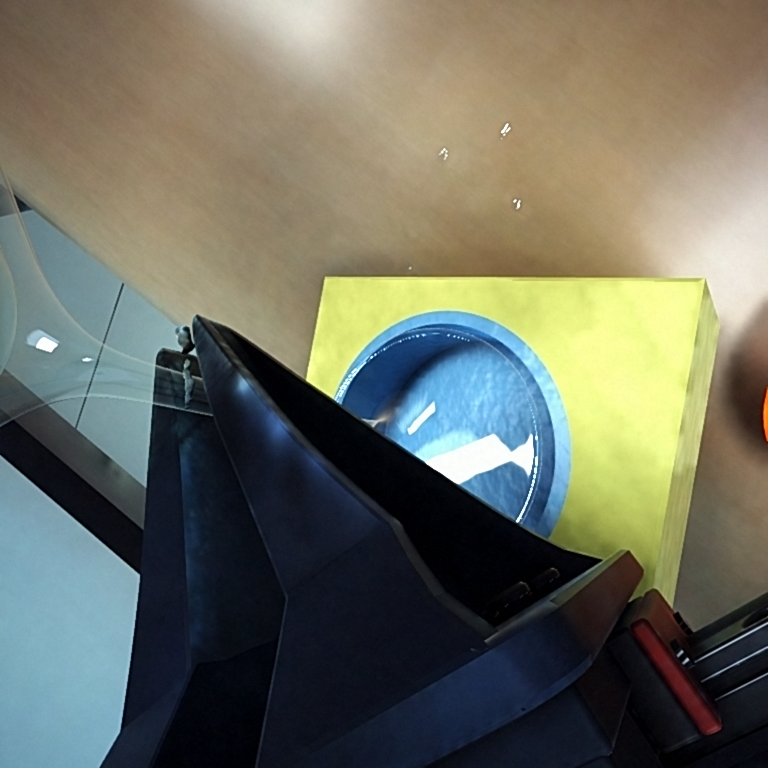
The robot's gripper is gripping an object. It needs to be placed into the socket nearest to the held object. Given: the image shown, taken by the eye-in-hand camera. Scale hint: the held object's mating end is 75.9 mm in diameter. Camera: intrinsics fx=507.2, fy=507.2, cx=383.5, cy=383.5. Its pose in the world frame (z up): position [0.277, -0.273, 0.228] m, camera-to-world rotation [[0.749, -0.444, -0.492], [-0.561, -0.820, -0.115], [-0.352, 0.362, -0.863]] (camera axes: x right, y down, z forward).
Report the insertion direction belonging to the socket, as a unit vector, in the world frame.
[0.00, -0.53, -0.85]
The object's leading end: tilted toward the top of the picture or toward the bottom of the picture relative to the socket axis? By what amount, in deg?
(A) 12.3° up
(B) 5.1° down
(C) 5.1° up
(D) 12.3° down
B
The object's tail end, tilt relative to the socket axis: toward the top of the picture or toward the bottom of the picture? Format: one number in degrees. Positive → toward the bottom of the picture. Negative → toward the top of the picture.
-5.1
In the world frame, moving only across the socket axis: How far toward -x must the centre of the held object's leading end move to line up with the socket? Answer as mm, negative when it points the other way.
-1
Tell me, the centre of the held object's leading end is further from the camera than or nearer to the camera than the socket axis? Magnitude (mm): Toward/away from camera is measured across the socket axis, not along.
0 mm
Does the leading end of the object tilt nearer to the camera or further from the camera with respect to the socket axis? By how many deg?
3.3° further
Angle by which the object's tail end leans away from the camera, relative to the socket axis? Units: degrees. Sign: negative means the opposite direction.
-3.3
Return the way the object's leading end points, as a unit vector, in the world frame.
[-0.09, -0.57, -0.82]
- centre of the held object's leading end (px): x=418, y=448
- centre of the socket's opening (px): x=427, y=448
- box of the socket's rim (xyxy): [333, 323, 554, 582]
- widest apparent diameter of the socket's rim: 259 px
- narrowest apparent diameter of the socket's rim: 221 px
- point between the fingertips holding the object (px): x=198, y=345
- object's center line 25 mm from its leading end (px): x=373, y=438
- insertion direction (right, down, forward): [0.59, 0.12, 0.79]
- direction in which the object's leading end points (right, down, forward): [0.54, 0.21, 0.81]
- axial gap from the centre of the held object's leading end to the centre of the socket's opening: 4 mm
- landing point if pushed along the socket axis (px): x=426, y=448
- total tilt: 6.1°
